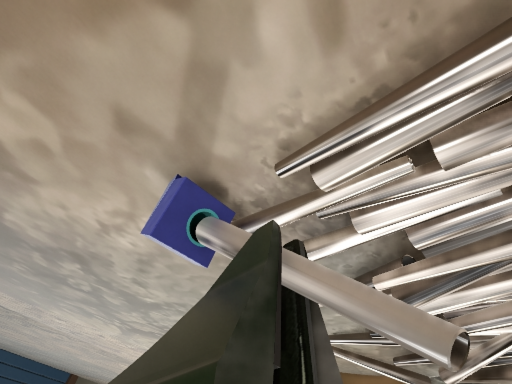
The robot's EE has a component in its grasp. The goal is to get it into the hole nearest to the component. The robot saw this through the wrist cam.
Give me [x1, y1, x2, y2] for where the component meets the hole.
[180, 170, 290, 280]
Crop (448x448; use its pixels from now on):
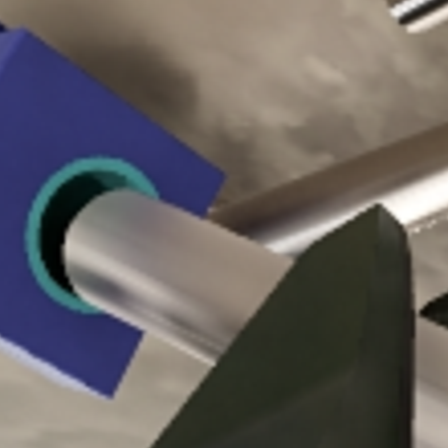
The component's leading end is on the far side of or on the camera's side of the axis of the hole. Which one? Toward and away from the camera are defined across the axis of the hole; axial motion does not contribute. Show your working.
Leading end at (121,249), hole at (99,234)
Gap along the axis ≈ 2.7 mm
Pushed straight in, it lands at (113,248)
Its miss has a component of 16.0 px away from the camera
Scale that way ≈ 5.22 px/mm
Offset = 16.0 / 5.22 = 3.1 mm
Answer: Far side
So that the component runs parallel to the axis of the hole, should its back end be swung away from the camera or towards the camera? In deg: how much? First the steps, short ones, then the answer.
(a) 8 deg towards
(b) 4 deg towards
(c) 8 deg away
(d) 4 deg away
Leading end at (121,249)
50 mm back along its center line: (261,316)
If it were straight, that would be at (292,266)
The difference has a component of 23.2 px towards the camera
At about 5.96 px/mm, that's 23.2 / 5.96 = 3.9 mm
Its back end leans asin(3.9 / 50) = 4° that way, so its leading end points away from the camera
Answer: d
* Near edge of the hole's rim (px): (38,228)
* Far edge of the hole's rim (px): (156,240)
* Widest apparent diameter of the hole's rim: 132 px
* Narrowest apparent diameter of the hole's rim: 117 px
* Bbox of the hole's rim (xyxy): [38, 169, 156, 299]
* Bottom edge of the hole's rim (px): (91,300)
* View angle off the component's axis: 25 deg
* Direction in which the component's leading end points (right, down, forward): [-0.51, -0.07, 0.85]
